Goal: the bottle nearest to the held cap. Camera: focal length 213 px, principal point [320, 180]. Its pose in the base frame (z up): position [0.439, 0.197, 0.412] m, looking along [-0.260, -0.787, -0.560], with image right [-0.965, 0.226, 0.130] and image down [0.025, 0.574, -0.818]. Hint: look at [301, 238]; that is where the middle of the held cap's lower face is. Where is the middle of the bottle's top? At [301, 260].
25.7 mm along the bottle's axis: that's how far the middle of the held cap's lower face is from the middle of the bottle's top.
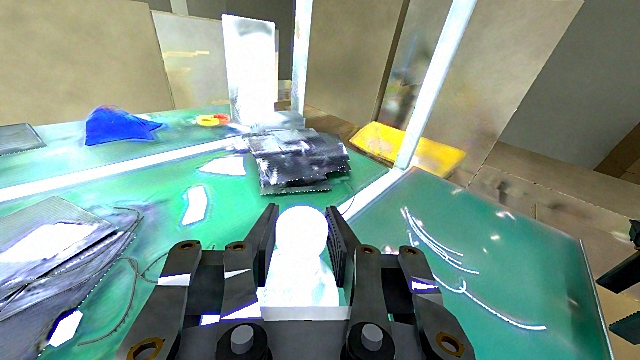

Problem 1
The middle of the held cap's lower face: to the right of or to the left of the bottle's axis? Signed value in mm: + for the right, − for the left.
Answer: -2.1
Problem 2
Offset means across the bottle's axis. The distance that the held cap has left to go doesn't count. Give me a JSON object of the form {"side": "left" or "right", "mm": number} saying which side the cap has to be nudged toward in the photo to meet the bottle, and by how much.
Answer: {"side": "right", "mm": 2.1}
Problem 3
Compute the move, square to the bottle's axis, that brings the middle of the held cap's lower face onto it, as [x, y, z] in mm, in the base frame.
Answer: [-2.0, 0.7, 0.0]
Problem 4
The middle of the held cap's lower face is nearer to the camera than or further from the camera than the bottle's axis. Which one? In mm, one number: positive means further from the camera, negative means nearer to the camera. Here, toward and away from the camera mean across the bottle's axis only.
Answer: +0.1
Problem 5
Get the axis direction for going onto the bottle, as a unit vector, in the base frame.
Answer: [0.00, 0.00, -1.00]
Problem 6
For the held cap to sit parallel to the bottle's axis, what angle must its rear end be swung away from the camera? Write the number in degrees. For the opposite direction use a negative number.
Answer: +11
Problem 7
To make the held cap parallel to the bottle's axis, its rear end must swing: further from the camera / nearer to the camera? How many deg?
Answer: further, 11°
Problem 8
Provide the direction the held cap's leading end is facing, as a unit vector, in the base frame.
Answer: [-0.06, -0.17, -0.98]
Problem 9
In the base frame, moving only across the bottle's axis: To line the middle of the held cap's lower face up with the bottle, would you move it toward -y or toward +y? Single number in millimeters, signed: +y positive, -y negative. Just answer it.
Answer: +0.7
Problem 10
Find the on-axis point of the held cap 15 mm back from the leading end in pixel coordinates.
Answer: [302, 226]
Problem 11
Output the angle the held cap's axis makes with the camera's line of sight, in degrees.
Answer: 30°
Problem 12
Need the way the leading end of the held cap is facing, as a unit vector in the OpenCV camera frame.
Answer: [-0.11, 0.70, 0.70]
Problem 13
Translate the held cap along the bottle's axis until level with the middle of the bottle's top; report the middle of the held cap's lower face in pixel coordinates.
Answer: [298, 260]
